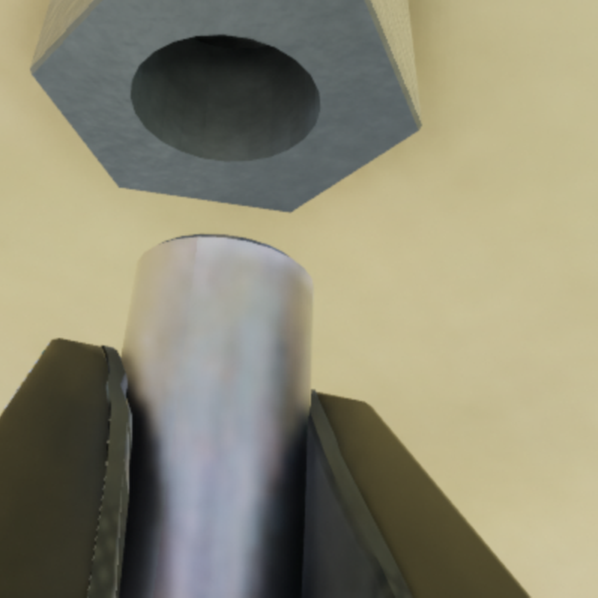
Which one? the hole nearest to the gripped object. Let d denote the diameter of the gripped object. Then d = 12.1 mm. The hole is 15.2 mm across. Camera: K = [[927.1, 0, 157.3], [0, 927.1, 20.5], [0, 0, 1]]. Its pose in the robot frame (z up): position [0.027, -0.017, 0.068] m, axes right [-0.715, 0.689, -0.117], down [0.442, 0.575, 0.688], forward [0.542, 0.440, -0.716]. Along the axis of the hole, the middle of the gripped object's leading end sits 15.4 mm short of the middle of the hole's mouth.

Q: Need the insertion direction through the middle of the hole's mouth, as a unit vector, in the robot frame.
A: [0.00, 0.00, -1.00]
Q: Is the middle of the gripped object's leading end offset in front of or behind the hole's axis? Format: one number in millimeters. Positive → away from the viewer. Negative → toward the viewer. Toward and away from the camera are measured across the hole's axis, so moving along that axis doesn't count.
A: 0.0
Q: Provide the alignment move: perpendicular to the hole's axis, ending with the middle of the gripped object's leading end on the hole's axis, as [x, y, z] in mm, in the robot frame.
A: [0.7, -0.7, 0.0]
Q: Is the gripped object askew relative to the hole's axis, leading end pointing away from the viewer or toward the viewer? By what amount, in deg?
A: Toward, 4.5°
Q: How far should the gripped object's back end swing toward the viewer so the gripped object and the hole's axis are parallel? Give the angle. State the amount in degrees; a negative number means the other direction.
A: 4.5
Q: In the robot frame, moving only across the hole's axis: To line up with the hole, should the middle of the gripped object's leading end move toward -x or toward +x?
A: +x
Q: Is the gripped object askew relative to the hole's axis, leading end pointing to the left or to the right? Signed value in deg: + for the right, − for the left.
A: 1.2
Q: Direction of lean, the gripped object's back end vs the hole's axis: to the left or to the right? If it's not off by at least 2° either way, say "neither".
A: neither
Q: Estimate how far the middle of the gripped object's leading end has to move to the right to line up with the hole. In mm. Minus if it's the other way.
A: -1.0
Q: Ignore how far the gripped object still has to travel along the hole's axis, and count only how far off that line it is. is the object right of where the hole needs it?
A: yes
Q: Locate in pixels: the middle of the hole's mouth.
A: (224, 102)
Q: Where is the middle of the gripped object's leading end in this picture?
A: (224, 273)
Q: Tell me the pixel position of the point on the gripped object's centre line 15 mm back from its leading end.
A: (201, 513)
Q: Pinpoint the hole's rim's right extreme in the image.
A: (320, 111)
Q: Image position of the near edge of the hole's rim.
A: (229, 34)
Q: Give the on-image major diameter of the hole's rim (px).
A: 191 px
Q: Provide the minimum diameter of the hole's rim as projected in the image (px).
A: 125 px
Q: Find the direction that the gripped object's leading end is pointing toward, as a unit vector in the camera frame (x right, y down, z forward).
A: [0.14, -0.74, 0.66]
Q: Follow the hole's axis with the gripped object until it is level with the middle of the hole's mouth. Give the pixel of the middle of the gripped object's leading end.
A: (237, 103)
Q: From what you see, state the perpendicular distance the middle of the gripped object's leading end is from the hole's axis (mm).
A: 1.0 mm
